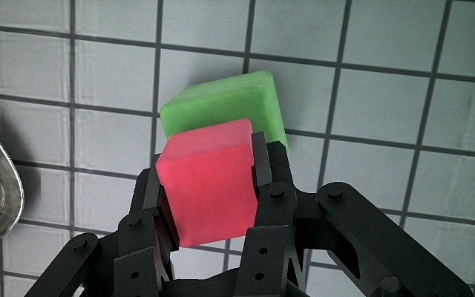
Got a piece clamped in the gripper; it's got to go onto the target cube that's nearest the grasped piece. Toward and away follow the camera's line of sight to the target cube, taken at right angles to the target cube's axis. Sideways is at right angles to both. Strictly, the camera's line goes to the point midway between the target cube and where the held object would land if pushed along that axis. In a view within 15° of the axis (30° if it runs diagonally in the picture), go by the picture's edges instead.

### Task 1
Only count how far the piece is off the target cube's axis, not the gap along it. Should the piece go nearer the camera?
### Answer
Yes
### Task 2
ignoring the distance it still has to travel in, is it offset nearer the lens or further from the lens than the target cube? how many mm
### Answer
further from the lens, 3.6 mm
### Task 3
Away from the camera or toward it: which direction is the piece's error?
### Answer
Away from the camera.
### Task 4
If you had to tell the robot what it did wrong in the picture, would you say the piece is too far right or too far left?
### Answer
I'd say it's too far right.
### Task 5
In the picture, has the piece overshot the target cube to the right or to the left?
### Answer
It has overshot to the right.
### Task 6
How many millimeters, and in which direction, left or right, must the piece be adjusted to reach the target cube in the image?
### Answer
2.0 mm, left
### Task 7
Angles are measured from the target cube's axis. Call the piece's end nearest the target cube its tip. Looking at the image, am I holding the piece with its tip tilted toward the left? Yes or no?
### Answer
Yes
